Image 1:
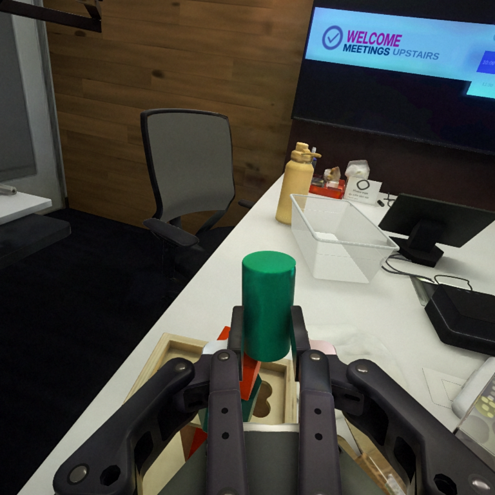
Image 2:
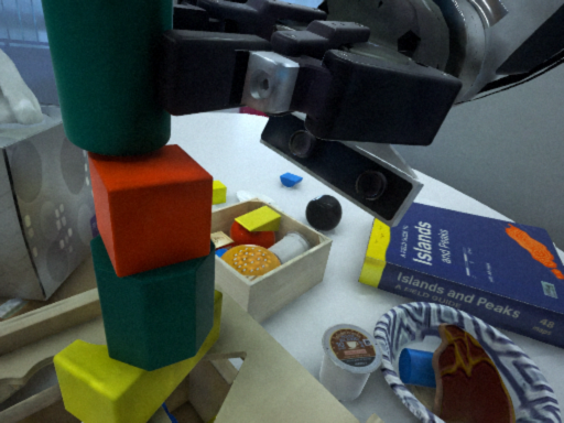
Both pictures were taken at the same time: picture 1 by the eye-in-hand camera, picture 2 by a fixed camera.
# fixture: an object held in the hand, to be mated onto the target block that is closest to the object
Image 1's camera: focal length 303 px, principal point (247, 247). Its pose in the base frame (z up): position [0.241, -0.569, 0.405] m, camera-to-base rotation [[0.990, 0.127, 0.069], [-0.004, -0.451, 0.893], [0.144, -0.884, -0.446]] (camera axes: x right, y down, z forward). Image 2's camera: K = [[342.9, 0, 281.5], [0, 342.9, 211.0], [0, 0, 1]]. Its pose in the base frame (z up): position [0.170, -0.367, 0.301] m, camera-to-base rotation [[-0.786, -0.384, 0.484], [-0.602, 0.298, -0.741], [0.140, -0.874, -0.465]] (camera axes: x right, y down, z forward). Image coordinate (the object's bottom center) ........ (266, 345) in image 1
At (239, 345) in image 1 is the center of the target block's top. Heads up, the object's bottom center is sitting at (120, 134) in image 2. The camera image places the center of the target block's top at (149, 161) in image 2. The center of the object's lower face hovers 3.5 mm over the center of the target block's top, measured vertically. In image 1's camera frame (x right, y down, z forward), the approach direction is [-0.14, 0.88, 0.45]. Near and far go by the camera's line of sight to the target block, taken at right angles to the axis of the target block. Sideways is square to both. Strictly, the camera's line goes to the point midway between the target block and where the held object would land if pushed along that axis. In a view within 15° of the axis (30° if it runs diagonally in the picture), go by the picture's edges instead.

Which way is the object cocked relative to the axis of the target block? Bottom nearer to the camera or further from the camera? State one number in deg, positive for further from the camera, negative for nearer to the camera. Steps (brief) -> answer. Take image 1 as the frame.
If it were straight, the object would be seen about 47° from end-on
It's seen about 50° from end-on
Its tail end leans 50 - 47 = 3° further from the camera, so its bottom points nearer to the camera
So: -3
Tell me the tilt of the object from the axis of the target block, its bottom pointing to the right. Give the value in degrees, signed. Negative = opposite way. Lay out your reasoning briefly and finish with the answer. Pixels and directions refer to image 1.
Bottom at (266, 345)
50 mm back along its center line: (268, 276)
If it were straight, that would be at (281, 280)
The difference has a component of 13.3 px to the left
At about 1.76 px/mm, that's 13.3 / 1.76 = 7.6 mm
Its tail end leans asin(7.6 / 50) = 9° that way, so its bottom points to the right
So: 9
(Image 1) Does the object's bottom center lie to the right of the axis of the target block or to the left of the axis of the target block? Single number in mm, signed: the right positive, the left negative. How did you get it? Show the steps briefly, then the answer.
Bottom at (266, 345), target block at (239, 345)
Gap along the axis ≈ 3.5 mm
Pushed straight on, it lands at (265, 349)
Its miss has a component of 26.5 px to the right
Scale that way ≈ 1.56 px/mm
Offset = 26.5 / 1.56 = 17.0 mm
So: 17.0
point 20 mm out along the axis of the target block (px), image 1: (243, 321)
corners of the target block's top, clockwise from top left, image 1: (225, 324), (266, 338), (255, 369), (208, 353)
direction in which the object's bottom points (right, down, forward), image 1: [0.00, 0.92, 0.38]
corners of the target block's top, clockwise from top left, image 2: (85, 148), (177, 143), (215, 175), (107, 188)
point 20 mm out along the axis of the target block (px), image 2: (146, 92)
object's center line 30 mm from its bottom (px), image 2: (112, 32)
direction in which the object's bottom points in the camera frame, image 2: [-0.20, 0.79, 0.58]
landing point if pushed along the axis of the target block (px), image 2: (121, 144)
